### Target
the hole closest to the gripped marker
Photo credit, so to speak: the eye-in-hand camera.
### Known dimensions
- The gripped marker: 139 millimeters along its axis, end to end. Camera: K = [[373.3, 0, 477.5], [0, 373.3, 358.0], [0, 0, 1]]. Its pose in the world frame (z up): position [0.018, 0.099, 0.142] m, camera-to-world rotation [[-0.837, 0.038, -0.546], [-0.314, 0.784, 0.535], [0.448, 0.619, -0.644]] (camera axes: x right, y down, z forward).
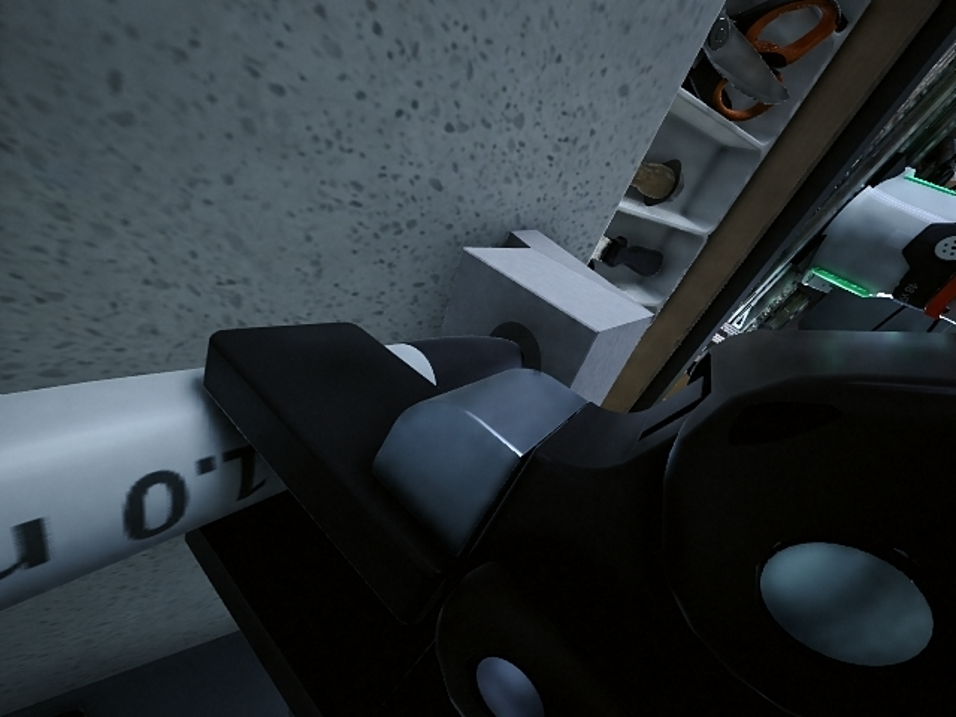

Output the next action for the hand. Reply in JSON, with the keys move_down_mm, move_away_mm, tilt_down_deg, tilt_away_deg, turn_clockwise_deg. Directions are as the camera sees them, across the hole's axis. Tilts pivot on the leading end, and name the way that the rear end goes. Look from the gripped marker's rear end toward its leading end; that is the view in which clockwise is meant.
{"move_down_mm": 0.3, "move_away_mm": 0.2, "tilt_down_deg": 0, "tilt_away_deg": 14, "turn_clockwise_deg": 0}

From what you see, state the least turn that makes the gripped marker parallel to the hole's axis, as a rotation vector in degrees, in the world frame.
[-3, 9, 11]

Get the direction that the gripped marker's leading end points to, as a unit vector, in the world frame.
[-0.90, 0.19, -0.39]

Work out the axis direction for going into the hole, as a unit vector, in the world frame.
[-0.97, 0.00, -0.25]

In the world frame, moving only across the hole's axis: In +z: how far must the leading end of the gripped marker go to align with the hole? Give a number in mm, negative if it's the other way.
0.1
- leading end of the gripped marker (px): [507, 360]
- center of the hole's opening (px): [511, 360]
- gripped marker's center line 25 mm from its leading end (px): [467, 372]
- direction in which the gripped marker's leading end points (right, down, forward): [0.52, -0.13, 0.84]
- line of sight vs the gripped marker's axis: 28 deg
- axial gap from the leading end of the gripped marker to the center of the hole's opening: 1.9 mm
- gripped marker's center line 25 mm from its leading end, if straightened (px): [452, 377]
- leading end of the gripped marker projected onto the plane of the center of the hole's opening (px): [511, 359]
